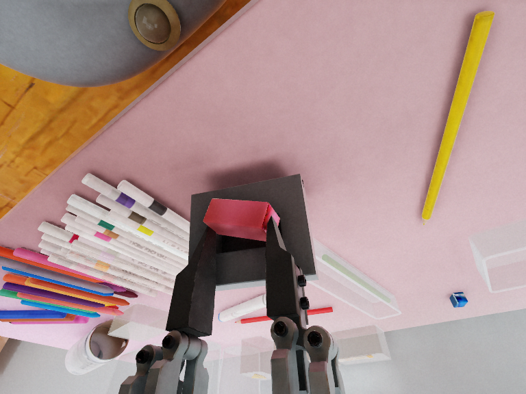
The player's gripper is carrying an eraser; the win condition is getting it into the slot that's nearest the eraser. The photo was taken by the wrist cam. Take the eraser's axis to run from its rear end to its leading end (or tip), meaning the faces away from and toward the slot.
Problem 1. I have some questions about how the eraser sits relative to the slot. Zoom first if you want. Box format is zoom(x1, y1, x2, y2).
zoom(190, 170, 340, 320)
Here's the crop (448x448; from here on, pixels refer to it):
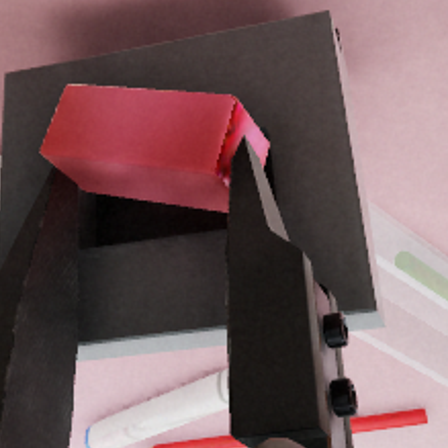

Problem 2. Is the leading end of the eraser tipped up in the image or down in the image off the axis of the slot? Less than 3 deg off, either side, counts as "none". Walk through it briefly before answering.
Leading end at x=175, y=169
20 mm back along its center line: x=131, y=125
If it were straight, that would be at x=142, y=137
The difference has a component of 14.1 px up in the image
At about 5.05 px/mm, that's 14.1 / 5.05 = 2.8 mm
Its rear end leans asin(2.8 / 20) = 8° that way, so its leading end points down in the image
Final answer: down

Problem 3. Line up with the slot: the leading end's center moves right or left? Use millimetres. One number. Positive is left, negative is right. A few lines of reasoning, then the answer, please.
Leading end at x=175, y=169, slot at x=171, y=188
Gap along the axis ≈ 6.7 mm
Pushed straight in, it lands at x=184, y=178
Its miss has a component of 13.1 px right
Scale that way ≈ 4.45 px/mm
Offset = 13.1 / 4.45 = 2.9 mm
Final answer: 2.9

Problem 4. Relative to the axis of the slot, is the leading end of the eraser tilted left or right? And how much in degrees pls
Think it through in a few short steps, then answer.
Leading end at x=175, y=169
20 mm back along its center line: x=131, y=125
If it were straight, that would be at x=142, y=137
The difference has a component of 12.5 px left
At about 5.09 px/mm, that's 12.5 / 5.09 = 2.5 mm
Its rear end leans asin(2.5 / 20) = 7° that way, so its leading end points right
Final answer: right, 7 deg

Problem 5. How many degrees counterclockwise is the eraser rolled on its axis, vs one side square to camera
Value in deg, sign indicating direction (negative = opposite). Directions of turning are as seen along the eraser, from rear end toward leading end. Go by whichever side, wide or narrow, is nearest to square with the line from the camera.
32

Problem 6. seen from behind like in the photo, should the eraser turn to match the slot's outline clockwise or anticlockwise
anticlockwise

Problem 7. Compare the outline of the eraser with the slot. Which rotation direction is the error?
Clockwise

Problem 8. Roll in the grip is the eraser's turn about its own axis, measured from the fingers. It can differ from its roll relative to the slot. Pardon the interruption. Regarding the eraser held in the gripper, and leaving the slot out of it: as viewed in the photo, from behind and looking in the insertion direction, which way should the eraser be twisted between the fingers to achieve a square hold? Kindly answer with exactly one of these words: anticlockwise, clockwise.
anticlockwise

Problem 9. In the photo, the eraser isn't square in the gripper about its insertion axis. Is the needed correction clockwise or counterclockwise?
Counterclockwise

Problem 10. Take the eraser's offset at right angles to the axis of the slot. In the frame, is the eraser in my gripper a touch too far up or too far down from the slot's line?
up

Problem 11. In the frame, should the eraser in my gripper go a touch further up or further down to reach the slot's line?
down

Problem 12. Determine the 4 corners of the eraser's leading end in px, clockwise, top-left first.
x=108, y=127, x=272, y=143, x=252, y=217, x=84, y=192

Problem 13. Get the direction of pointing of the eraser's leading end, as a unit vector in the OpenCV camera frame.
[0.37, 0.50, 0.78]

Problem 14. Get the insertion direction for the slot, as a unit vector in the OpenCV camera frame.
[0.25, 0.40, 0.88]
